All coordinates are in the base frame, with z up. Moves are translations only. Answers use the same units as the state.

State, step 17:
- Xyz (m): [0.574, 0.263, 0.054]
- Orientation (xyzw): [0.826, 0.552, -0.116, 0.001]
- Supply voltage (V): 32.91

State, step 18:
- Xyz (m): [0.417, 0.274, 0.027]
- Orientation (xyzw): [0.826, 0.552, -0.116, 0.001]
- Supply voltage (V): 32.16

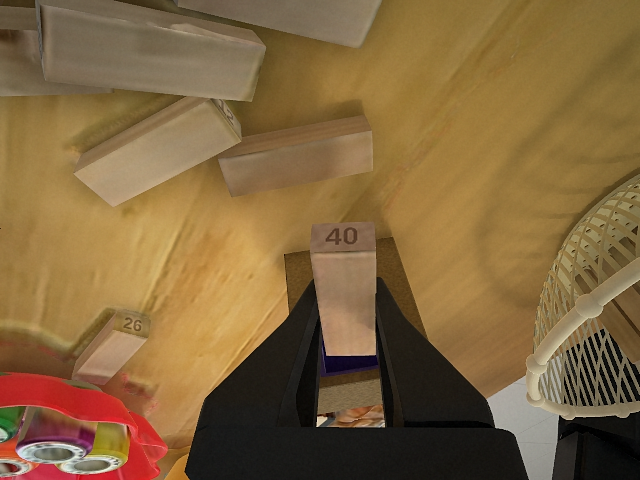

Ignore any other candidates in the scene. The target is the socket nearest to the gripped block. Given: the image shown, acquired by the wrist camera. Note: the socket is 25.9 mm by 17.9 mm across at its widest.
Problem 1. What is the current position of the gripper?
[0.417, 0.274, 0.027]
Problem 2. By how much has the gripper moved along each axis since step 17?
[-0.157, 0.011, -0.027]
